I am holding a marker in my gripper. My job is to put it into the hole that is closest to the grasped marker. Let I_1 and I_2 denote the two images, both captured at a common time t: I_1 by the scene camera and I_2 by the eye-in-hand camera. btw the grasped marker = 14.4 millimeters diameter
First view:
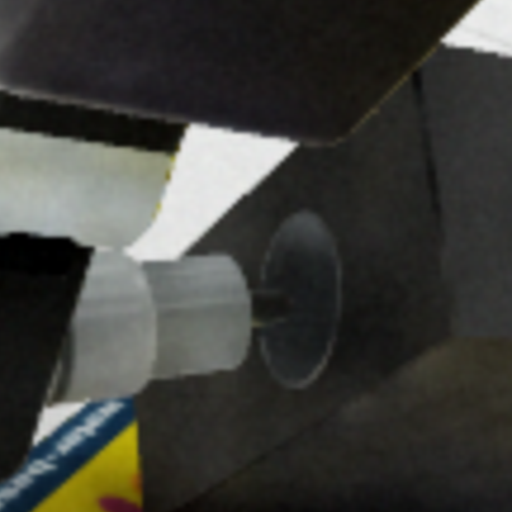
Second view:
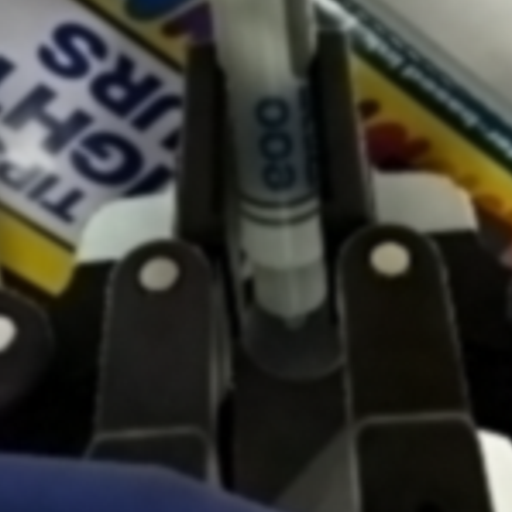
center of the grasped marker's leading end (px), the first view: [291, 304]
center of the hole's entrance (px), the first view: [297, 299]
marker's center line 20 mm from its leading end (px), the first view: [112, 324]
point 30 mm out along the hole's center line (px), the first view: [16, 280]
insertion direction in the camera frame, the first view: [0.85, 0.08, 0.52]
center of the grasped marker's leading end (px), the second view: [294, 325]
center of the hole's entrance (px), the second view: [297, 330]
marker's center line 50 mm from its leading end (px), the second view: [267, 68]
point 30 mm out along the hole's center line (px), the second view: [302, 200]
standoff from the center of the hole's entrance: 0.7 mm
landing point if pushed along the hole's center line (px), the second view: [294, 328]
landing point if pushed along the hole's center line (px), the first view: [297, 304]
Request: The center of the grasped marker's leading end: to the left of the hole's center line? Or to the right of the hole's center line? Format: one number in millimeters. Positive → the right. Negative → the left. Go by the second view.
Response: -0.4
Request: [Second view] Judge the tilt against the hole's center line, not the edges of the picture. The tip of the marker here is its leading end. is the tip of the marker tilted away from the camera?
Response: no
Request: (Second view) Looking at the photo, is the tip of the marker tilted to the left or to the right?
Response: To the right.
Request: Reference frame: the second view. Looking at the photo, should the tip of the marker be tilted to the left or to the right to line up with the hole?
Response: To the left.
